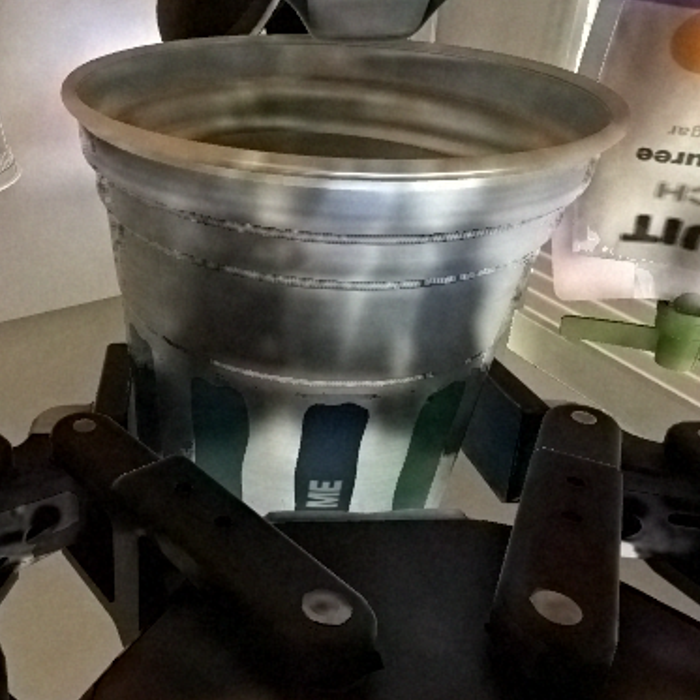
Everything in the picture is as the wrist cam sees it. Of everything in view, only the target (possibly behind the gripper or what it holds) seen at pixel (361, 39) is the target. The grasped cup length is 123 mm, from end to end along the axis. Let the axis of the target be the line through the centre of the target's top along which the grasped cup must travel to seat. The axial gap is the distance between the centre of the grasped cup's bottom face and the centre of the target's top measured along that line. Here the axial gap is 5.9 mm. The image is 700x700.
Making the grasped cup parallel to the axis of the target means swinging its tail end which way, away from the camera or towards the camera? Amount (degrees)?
1° towards
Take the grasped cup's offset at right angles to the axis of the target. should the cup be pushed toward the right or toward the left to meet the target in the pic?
toward the right
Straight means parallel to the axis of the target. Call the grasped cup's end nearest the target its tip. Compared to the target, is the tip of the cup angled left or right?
Right.
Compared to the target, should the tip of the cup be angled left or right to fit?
Left.
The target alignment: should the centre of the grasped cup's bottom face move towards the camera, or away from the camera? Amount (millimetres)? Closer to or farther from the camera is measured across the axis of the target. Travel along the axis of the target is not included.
Unclear from this view: somewhere between 4.0 mm towards and 6.0 mm away. I'd look again from closer, or from another side.
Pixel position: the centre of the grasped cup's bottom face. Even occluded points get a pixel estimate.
[328, 75]
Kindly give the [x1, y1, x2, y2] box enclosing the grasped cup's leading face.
[61, 32, 634, 162]
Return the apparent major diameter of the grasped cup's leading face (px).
573
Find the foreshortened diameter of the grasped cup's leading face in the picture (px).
127
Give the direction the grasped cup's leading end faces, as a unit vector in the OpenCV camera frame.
[0.00, -0.86, -0.51]
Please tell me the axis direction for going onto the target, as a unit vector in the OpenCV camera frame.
[-0.06, -0.87, -0.48]
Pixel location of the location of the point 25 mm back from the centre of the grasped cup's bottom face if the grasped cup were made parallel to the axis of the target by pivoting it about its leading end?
[322, 205]
